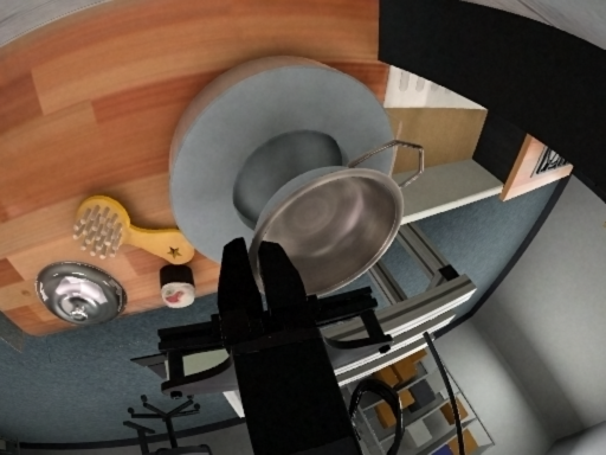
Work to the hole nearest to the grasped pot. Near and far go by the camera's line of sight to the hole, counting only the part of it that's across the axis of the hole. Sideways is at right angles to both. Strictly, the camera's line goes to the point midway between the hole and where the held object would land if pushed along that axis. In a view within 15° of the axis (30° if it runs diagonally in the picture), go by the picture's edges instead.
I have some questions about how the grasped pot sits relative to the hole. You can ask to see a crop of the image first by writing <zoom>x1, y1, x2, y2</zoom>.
<zoom>170, 120, 380, 330</zoom>
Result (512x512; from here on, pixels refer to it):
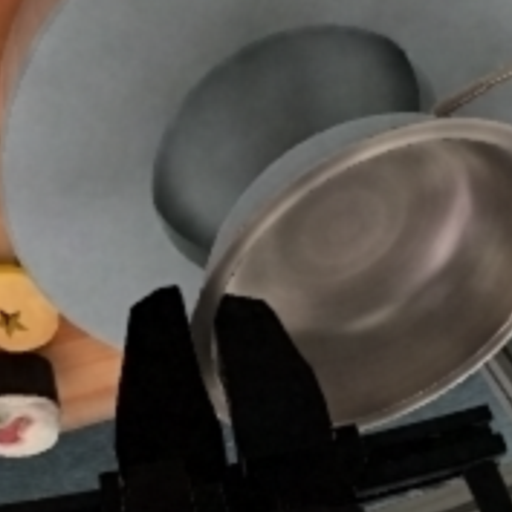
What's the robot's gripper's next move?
Shift the grasped pot 11.4 mm toward the viewer. Then guide it straight in.
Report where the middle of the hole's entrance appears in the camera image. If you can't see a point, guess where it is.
x=304, y=166
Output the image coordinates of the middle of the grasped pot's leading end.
x=342, y=226
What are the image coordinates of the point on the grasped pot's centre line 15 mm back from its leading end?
x=369, y=264
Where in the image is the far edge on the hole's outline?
x=359, y=251
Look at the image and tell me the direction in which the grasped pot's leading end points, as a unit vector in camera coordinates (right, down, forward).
[-0.39, -0.64, 0.66]
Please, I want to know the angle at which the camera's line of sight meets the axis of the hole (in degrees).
41 degrees
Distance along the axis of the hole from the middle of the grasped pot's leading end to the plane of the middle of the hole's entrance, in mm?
13.9 mm
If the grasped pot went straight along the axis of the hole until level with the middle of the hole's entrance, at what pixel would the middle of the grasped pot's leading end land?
x=321, y=194
